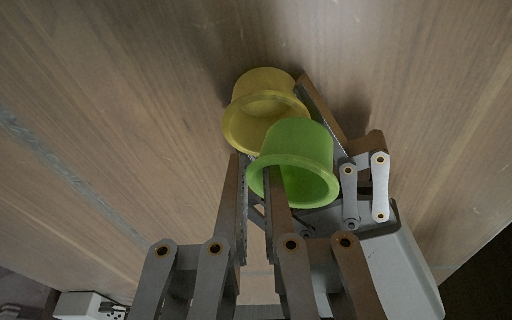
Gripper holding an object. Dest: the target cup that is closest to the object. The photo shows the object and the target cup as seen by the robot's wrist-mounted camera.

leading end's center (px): (299, 137)
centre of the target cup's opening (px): (266, 129)
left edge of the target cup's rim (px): (229, 131)
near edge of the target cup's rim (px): (262, 100)
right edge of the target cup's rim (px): (303, 126)
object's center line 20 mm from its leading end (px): (294, 165)
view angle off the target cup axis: 46.2°
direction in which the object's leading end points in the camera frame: [0.23, -0.81, 0.54]
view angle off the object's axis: 51.2°
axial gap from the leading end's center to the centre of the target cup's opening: 6.9 mm
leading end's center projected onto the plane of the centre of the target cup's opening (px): (298, 129)
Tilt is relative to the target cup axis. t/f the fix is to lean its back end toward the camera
true
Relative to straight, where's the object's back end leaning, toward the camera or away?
It's leaning away from the camera.
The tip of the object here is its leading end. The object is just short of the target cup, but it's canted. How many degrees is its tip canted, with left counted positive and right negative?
-13.0°
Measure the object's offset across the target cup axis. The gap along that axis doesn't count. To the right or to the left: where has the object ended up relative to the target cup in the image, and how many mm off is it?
To the right, 19.9 mm
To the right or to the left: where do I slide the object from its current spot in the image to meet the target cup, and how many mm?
To the left, 19.9 mm
